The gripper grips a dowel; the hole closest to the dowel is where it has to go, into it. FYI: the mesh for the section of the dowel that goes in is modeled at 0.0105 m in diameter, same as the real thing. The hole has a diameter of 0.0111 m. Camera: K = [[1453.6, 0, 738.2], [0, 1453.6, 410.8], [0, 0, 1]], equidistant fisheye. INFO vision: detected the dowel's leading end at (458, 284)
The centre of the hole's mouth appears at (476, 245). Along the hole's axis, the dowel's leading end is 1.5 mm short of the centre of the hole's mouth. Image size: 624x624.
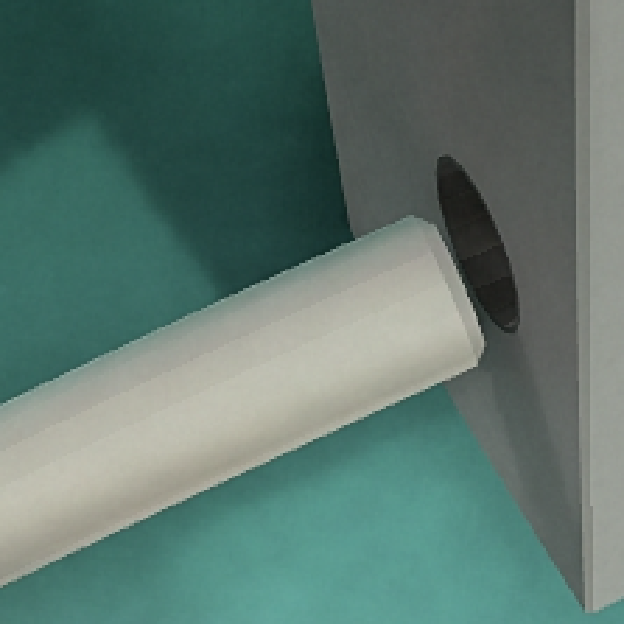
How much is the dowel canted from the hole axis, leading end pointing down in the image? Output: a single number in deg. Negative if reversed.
-1
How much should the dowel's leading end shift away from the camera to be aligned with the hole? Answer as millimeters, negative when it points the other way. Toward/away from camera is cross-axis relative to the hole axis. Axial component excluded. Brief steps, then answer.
Leading end at (458, 284), hole at (476, 245)
Gap along the axis ≈ 1.5 mm
Pushed straight in, it lands at (479, 275)
Its miss has a component of 8.8 px away from the camera
Scale that way ≈ 3.87 px/mm
Offset = 8.8 / 3.87 = 2.3 mm
=> -2.3
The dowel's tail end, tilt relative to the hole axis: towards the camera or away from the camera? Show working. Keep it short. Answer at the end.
If it were straight, the dowel would be seen about 77° from end-on
It's seen about 86° from end-on
Its tail end leans 86 - 77 = 9° away from the camera, so its leading end points towards the camera
=> Away
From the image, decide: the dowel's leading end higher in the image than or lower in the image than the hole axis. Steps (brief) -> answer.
Leading end at (458, 284), hole at (476, 245)
Gap along the axis ≈ 1.5 mm
Pushed straight in, it lands at (479, 275)
Its miss has a component of 29.0 px down in the image
Scale that way ≈ 15.58 px/mm
Offset = 29.0 / 15.58 = 1.9 mm
=> Lower
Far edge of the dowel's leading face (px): (452, 285)
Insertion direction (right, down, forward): [0.84, -0.40, 0.36]
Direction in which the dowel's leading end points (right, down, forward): [0.89, -0.41, 0.21]
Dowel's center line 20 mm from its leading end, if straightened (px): (171, 408)
